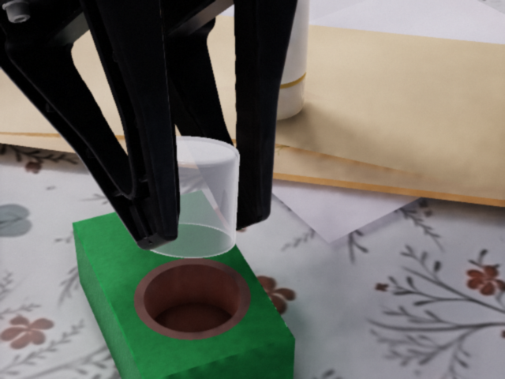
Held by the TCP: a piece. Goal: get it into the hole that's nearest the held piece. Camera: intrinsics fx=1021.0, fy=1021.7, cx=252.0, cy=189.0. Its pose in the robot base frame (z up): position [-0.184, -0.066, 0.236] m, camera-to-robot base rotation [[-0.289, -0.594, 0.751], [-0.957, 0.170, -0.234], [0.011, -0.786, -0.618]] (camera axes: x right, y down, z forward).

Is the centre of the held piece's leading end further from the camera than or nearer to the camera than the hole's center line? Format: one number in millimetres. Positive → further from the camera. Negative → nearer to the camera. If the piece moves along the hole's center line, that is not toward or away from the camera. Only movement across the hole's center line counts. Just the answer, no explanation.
2.0
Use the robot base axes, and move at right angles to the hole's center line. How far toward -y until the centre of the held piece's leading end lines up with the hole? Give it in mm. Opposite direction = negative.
0.6
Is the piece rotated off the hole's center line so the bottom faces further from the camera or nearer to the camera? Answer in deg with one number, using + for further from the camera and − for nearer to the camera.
-20
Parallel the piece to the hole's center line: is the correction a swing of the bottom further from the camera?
yes
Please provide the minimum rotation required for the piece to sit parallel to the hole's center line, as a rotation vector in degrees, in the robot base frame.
[-9, -18, 0]
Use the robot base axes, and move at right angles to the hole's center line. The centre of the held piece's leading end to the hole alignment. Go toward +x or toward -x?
-x
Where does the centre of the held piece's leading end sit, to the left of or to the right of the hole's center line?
left
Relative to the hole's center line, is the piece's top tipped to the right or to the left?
right
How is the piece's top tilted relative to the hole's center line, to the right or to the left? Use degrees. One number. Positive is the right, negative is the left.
5
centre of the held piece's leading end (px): (186, 239)
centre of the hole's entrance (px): (192, 297)
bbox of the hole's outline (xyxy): [143, 264, 240, 332]
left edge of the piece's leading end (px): (137, 237)
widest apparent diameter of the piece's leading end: 97 px
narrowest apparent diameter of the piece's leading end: 35 px
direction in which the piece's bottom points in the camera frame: [-0.07, 0.95, 0.31]
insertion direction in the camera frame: [-0.01, 0.79, 0.62]
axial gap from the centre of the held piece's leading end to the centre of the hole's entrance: 19.3 mm
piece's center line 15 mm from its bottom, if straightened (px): (184, 195)
